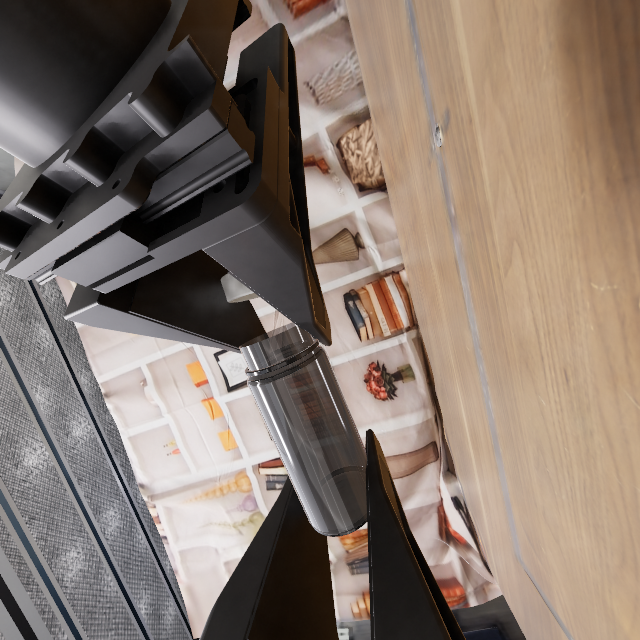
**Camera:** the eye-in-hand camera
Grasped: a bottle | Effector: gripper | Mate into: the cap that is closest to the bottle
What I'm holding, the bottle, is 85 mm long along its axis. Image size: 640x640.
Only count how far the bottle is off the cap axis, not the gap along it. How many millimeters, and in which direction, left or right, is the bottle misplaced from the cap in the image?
2.5 mm, left

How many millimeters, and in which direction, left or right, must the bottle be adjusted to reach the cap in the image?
2.5 mm, right

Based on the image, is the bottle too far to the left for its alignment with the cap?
Yes

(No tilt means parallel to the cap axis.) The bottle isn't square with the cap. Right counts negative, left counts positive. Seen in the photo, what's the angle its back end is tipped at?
-6°
